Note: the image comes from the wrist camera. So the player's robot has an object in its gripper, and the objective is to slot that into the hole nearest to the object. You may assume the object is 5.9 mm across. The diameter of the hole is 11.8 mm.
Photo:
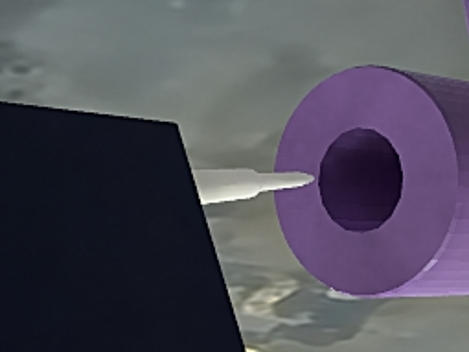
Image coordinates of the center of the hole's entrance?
(359,180)

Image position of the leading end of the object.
(312,178)

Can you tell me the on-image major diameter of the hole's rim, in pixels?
105

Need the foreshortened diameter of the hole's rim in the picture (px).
83

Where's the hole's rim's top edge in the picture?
(362,127)

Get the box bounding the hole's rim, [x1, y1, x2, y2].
[318, 128, 402, 232]

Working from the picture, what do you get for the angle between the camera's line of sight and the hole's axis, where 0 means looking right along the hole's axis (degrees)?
38

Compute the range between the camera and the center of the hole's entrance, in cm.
14.1 cm

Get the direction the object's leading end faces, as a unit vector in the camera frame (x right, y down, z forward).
[0.78, -0.01, 0.63]

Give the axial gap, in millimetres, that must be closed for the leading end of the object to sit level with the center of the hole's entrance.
2 mm

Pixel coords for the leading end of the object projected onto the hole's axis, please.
(346,179)

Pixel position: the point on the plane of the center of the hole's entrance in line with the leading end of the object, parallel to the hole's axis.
(325,179)

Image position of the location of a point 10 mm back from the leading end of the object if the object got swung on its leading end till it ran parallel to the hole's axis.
(253,173)

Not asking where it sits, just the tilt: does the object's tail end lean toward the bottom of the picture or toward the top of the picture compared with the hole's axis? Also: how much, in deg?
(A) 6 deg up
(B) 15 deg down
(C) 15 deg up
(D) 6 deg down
D

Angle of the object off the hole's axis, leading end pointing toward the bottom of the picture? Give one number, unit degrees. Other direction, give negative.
-6

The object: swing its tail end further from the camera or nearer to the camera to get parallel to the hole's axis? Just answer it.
nearer

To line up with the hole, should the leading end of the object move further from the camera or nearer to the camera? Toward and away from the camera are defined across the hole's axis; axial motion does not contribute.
nearer

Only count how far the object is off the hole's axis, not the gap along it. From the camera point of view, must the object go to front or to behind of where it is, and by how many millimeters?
To front, 5 mm
